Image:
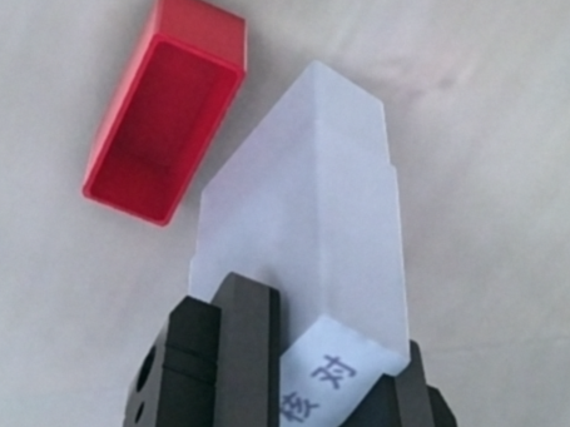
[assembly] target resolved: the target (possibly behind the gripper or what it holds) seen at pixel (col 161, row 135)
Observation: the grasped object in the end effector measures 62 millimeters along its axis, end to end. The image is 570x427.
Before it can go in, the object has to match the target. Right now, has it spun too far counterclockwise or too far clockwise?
clockwise

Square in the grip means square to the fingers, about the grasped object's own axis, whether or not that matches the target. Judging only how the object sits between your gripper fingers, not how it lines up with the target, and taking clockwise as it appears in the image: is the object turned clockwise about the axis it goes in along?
Yes

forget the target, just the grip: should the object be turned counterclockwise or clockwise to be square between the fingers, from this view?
counterclockwise

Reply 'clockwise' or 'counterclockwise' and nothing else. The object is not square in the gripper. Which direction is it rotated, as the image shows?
clockwise

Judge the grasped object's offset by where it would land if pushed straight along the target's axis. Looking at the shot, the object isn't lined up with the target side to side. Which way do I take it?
Left

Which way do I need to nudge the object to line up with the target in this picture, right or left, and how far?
Left, 23.0 mm

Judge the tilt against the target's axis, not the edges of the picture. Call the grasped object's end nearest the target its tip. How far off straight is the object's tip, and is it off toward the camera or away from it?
4°, toward the camera

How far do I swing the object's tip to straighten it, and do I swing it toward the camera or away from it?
4°, away from the camera

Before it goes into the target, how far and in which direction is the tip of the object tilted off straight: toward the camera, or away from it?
4° toward the camera

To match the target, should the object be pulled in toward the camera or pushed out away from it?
Pushed out

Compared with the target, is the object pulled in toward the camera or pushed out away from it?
Pulled in

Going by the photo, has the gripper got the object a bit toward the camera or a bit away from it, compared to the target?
A bit toward the camera, 2.0 mm.
